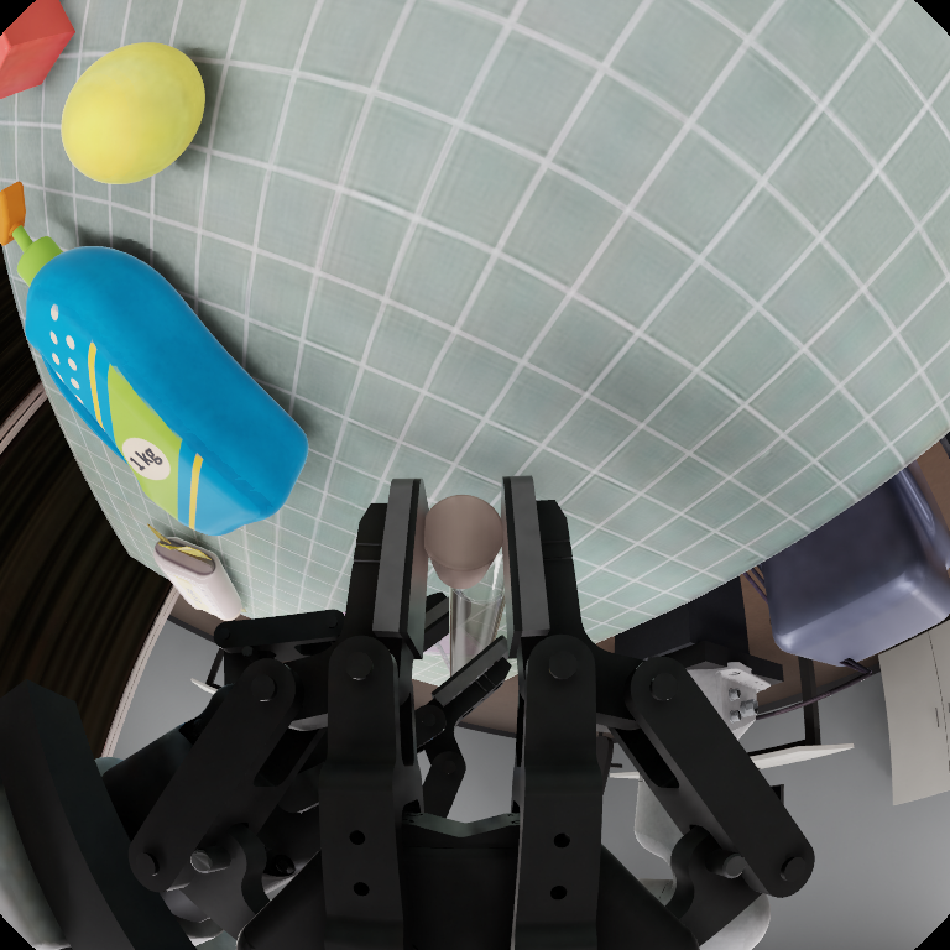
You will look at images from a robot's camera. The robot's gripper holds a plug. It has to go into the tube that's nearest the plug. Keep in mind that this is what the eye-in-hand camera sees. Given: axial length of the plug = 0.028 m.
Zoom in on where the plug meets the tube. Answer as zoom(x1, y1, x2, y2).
zoom(390, 470, 560, 640)
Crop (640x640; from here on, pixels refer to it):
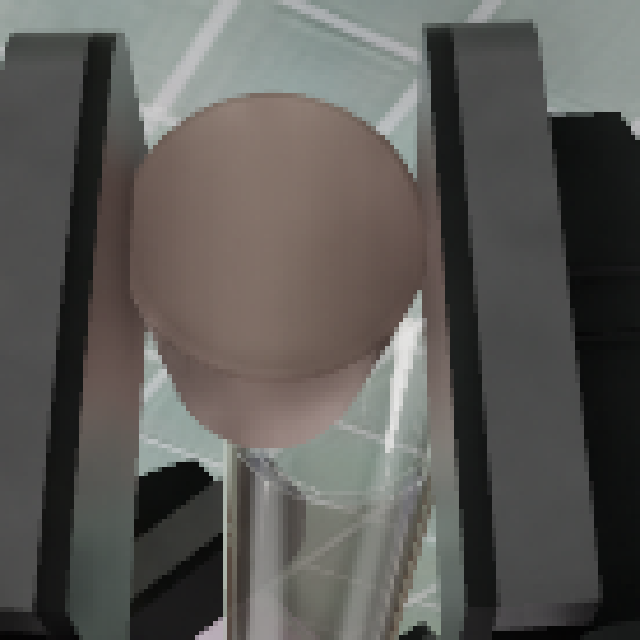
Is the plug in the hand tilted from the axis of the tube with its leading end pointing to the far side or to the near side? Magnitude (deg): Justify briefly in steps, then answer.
If it were straight, the plug would be seen about 28° from end-on
It's seen about 17° from end-on
Its rear end leans 28 - 17 = 11° to the near side, so its leading end points to the far side
Final answer: Far side, 11 deg
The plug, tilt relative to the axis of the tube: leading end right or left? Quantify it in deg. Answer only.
Left, 1 deg
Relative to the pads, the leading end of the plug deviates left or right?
Left
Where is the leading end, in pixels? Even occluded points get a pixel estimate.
(266, 355)
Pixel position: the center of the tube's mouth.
(341, 392)
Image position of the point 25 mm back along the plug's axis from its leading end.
(273, 243)
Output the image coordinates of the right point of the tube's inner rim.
(445, 401)
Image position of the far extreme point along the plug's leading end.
(276, 262)
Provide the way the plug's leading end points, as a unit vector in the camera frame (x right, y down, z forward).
[-0.05, 0.47, 0.88]
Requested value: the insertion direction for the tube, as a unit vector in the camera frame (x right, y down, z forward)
[-0.05, 0.64, 0.77]
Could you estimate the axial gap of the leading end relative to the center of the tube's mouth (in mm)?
4.5 mm
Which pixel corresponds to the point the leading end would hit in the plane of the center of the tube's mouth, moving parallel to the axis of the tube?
(265, 381)
